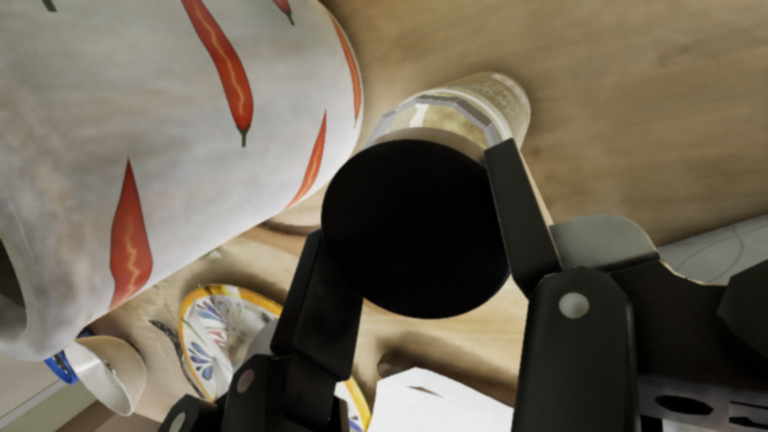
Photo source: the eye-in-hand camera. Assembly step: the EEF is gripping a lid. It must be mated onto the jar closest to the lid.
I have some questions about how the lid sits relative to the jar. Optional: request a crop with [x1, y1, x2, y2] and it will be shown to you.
[310, 80, 610, 380]
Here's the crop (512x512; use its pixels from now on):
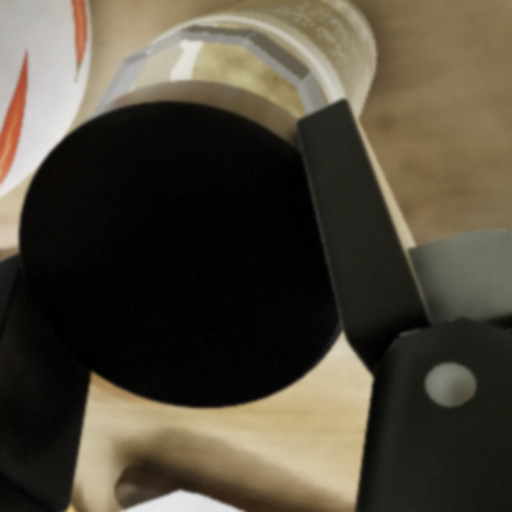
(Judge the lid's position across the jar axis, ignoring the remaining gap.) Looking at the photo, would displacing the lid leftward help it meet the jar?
Yes
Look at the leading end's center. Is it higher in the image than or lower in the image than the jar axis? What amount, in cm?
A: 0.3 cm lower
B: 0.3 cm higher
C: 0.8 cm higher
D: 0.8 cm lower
D
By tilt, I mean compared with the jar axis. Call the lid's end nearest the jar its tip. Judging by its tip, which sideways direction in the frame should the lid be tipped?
Right
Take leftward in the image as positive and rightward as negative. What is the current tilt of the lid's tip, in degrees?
7.0°
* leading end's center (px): [190, 235]
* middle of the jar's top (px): [199, 158]
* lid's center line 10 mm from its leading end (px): [175, 263]
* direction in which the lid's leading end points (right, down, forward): [0.31, -0.41, 0.86]
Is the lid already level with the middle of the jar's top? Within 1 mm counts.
no
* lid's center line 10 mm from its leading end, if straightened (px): [168, 261]
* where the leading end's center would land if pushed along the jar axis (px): [217, 203]
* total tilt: 7.0°
